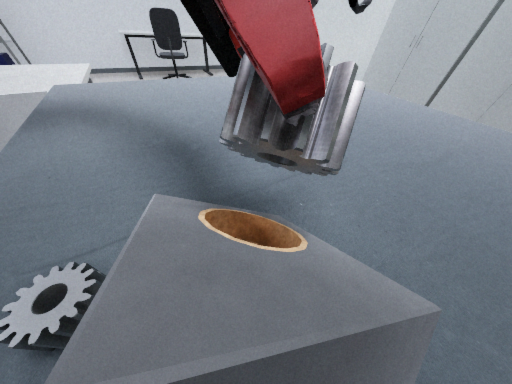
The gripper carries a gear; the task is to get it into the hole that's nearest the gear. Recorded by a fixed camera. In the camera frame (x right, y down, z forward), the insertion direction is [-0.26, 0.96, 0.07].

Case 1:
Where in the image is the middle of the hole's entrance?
(253, 225)
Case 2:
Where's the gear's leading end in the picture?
(276, 159)
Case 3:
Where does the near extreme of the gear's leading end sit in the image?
(282, 145)
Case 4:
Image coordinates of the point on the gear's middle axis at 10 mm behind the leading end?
(284, 132)
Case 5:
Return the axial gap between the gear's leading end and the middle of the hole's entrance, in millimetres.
29 mm
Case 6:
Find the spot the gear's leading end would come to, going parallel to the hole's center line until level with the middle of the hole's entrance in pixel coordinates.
(255, 236)
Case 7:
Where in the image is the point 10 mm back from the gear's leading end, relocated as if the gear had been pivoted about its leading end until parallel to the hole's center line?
(284, 132)
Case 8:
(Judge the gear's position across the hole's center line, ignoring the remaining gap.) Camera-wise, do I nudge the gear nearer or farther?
farther
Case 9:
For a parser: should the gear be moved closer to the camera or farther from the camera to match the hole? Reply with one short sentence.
It should be moved farther from the camera.
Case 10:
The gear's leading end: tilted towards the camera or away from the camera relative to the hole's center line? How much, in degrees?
towards, 1.9°
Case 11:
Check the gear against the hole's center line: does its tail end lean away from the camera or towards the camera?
away
